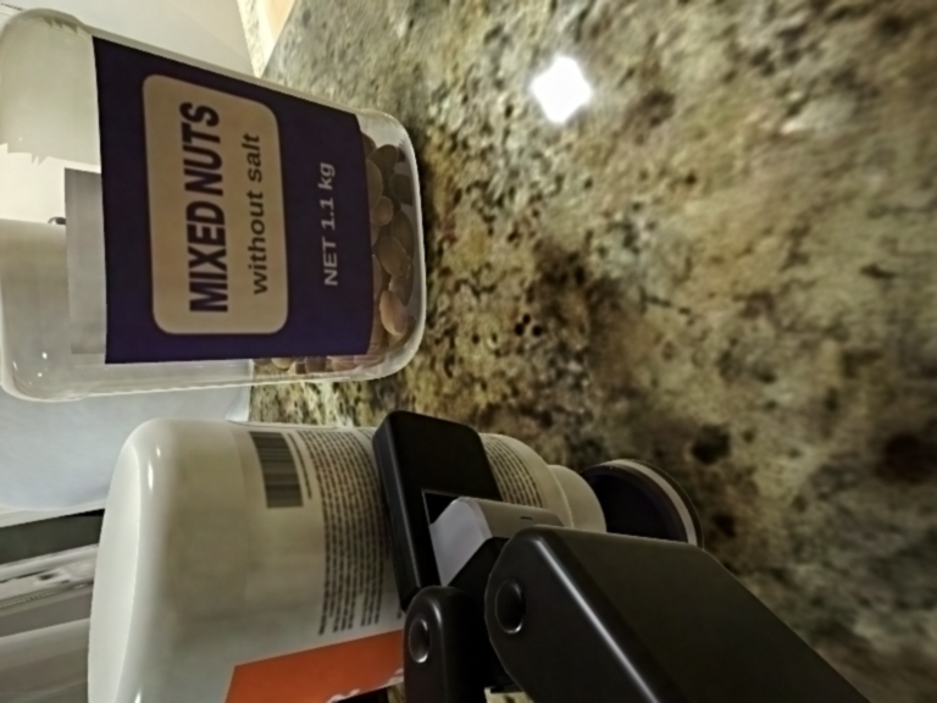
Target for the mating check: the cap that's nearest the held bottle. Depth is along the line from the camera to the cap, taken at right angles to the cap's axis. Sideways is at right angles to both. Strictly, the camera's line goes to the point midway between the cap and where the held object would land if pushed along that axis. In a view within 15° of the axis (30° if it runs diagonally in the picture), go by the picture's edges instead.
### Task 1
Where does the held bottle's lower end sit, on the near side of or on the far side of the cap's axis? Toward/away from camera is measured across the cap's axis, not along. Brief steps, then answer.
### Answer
Leading end at [554, 529], cap at [612, 537]
Gap along the axis ≈ 13.9 mm
Pushed straight in, it lands at [585, 517]
Its miss has a component of 16.6 px to the far side
Scale that way ≈ 2.71 px/mm
Offset = 16.6 / 2.71 = 6.1 mm
Final answer: Far side
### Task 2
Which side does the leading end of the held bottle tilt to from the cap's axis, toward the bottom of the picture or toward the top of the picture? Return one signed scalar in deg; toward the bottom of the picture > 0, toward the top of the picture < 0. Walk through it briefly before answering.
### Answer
Leading end at [554, 529]
50 mm back along its center line: [400, 545]
If it were straight, that would be at [405, 586]
The difference has a component of 39.7 px toward the top of the picture
At about 4.87 px/mm, that's 39.7 / 4.87 = 8.2 mm
Its tail end leans asin(8.2 / 50) = 9° that way, so its leading end points toward the bottom of the picture
Final answer: +9
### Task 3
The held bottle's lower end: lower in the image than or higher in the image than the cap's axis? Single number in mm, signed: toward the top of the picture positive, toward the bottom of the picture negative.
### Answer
+7.8
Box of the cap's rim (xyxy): [563, 474, 672, 602]
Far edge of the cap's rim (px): [569, 554]
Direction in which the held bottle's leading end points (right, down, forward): [0.77, 0.13, 0.62]
